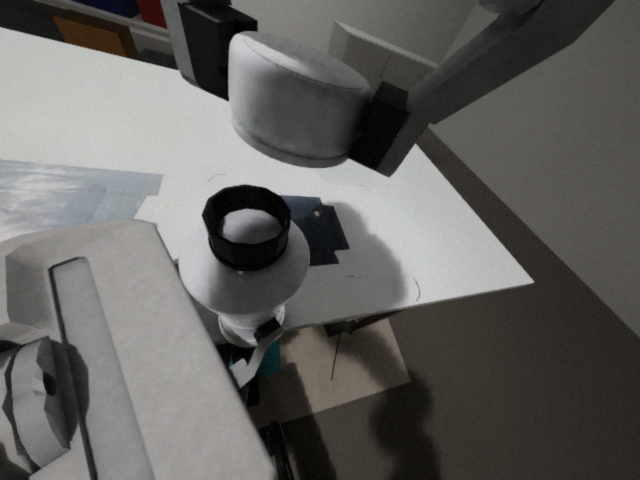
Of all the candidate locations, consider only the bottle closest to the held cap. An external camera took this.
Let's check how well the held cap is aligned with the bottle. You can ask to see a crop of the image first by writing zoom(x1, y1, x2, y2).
zoom(130, 30, 430, 330)
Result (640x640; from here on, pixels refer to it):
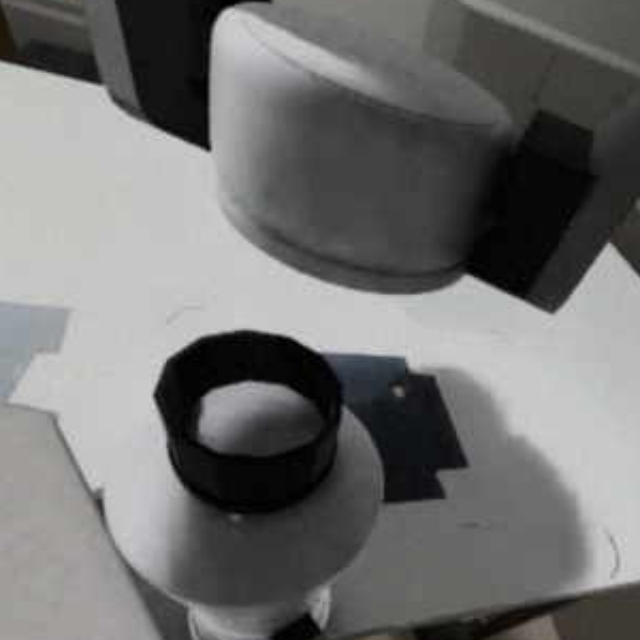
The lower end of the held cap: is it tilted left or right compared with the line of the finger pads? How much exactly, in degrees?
0°
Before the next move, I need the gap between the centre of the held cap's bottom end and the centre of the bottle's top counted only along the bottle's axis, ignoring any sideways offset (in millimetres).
30.9 mm
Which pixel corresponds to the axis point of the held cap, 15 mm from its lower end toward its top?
(375, 101)
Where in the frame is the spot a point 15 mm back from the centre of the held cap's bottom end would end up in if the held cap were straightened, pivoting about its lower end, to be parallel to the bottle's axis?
(374, 100)
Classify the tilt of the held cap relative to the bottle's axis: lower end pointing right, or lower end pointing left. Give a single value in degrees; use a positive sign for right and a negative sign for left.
0
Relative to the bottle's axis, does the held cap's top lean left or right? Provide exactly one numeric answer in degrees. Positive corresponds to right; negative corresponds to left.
0
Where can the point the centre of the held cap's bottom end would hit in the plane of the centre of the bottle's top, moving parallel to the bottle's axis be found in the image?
(329, 359)
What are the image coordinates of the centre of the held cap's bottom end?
(354, 217)
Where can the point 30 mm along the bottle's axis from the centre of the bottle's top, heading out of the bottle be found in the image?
(252, 239)
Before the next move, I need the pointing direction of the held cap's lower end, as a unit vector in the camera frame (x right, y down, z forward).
[-0.28, 0.57, 0.78]
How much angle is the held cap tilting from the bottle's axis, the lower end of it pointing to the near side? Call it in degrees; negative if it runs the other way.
0
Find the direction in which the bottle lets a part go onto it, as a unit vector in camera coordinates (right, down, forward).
[-0.27, 0.56, 0.78]
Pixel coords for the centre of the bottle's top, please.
(256, 389)
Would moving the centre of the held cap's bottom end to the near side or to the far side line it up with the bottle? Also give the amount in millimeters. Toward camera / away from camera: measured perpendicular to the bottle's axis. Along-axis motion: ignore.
near side, 11.0 mm
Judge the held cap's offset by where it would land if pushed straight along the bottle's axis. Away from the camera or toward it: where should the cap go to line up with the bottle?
Toward it
